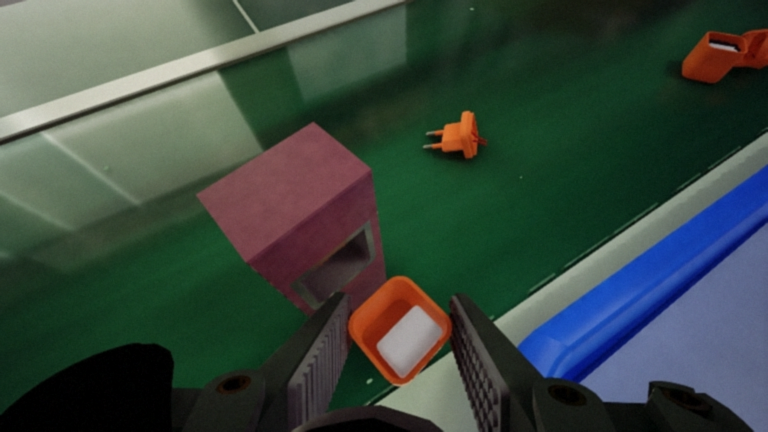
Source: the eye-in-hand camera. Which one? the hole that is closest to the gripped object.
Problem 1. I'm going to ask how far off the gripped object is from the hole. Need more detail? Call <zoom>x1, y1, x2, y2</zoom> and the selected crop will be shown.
<zoom>250, 160, 480, 390</zoom>
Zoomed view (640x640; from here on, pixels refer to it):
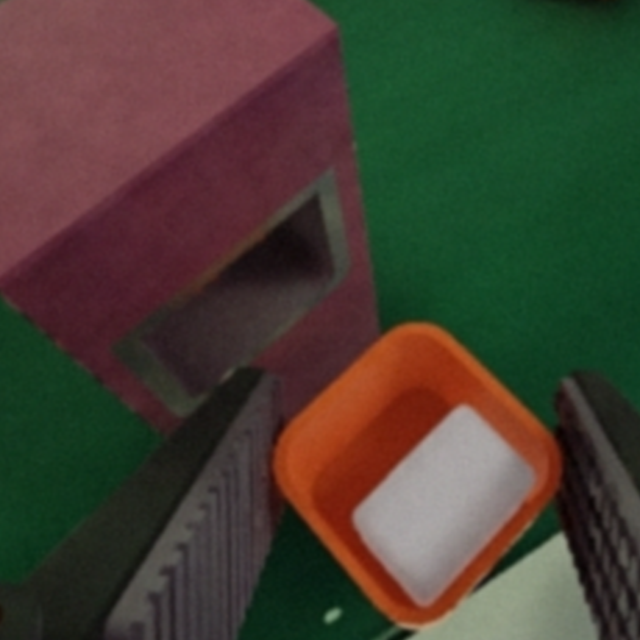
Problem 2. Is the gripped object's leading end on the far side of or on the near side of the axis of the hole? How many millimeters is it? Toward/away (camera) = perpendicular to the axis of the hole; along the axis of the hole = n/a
11.0 mm to the far side
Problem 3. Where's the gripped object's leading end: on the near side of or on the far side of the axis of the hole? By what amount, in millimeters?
11.0 mm to the far side
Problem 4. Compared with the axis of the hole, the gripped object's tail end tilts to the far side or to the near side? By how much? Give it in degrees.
0°
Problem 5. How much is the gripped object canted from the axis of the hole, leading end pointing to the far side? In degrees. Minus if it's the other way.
0
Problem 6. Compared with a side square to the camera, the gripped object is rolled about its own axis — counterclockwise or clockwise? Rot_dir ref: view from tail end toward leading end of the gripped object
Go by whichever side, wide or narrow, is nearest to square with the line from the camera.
Clockwise
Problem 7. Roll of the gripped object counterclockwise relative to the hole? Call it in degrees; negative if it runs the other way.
1
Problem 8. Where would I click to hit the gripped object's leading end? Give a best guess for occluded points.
x=348, y=404
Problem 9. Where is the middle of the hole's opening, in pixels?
x=251, y=304
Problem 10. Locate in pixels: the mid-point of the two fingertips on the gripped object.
x=417, y=443
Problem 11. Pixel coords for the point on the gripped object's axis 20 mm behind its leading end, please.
x=433, y=498
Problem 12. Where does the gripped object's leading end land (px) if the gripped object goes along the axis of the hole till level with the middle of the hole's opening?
x=270, y=320
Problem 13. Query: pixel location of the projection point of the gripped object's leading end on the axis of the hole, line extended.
x=334, y=393
